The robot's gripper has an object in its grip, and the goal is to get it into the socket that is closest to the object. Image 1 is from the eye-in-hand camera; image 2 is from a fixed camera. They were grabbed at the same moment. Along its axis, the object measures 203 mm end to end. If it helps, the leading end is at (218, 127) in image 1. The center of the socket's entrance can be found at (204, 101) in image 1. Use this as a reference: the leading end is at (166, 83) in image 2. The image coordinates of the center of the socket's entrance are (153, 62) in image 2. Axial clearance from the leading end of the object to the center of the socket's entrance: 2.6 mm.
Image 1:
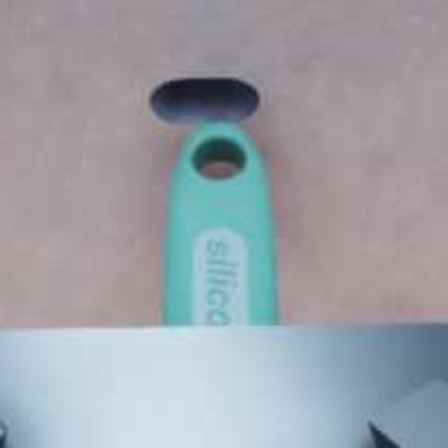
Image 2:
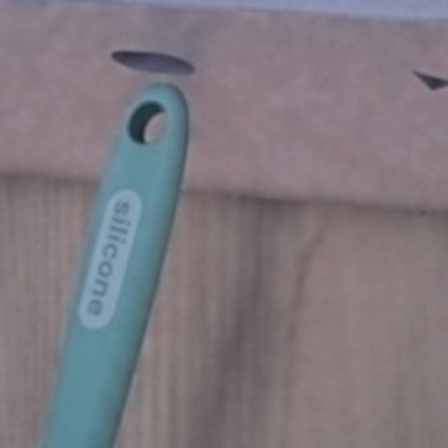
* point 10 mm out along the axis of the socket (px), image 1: (205, 151)
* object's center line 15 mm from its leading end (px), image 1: (219, 211)
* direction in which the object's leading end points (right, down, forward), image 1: [-0.01, -0.79, 0.61]
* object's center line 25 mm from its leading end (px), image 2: (131, 223)
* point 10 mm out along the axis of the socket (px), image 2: (137, 116)
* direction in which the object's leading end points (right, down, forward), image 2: [0.23, -0.94, 0.25]
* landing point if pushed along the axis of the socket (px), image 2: (170, 69)
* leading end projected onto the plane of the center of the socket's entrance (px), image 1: (218, 114)
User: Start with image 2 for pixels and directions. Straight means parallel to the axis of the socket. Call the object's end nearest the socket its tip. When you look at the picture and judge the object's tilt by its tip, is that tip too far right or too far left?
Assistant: The tip is too far left.
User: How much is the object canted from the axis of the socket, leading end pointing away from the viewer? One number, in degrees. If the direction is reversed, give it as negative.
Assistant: -5
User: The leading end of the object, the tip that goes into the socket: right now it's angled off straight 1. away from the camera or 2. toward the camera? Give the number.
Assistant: 2
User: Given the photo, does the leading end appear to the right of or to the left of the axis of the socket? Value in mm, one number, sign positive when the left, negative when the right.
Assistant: -3.2
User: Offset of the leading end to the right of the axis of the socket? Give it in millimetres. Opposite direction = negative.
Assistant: 3.2
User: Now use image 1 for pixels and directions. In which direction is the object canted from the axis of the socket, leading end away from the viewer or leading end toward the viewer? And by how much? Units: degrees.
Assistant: toward, 5°
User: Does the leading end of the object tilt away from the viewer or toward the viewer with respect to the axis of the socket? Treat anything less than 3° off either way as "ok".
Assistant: toward
